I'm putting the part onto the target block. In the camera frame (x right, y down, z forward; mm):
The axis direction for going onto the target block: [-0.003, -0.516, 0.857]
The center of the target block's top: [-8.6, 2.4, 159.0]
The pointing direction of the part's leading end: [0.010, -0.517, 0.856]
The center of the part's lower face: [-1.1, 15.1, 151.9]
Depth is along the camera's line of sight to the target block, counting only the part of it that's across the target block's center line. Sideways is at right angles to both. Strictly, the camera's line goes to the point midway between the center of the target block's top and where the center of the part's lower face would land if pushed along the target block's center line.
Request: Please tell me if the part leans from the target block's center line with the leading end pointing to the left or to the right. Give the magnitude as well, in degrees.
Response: Right, 1 degree
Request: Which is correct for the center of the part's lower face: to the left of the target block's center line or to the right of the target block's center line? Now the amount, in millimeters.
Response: Right, 7.8 mm
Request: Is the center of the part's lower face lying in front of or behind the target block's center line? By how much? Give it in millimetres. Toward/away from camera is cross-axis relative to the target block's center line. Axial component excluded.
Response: Behind, 6.8 mm
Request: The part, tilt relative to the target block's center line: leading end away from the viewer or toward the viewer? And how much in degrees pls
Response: 0 degrees
